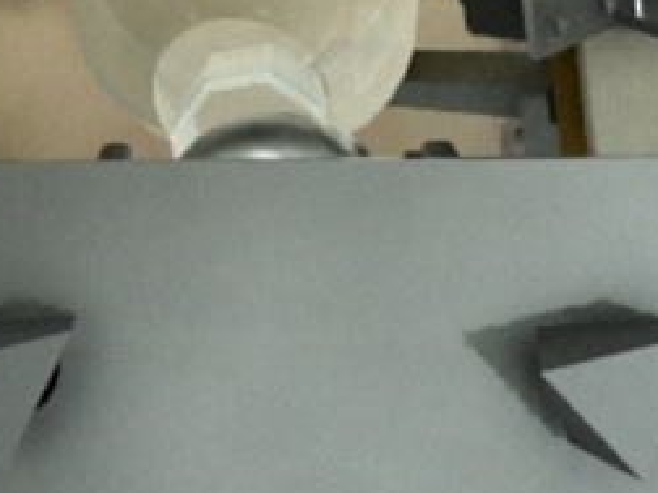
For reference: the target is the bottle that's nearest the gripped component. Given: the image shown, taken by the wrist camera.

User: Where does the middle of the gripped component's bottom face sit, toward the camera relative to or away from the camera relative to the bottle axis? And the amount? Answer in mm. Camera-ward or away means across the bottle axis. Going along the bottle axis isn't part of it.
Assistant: Toward, 0.5 mm

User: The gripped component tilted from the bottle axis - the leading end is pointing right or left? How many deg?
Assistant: Left, 2.3 degrees

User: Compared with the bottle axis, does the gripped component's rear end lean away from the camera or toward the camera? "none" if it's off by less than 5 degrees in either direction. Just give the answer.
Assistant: Away

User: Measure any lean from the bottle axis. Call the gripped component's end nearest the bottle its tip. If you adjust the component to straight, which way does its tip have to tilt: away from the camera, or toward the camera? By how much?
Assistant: Away from the camera, 9.0 degrees

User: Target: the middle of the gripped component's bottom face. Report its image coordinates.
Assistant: [278, 221]

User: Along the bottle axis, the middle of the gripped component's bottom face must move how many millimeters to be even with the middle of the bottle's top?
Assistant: 24.2 mm

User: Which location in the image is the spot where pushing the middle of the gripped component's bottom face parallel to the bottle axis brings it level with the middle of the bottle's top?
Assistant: [280, 152]
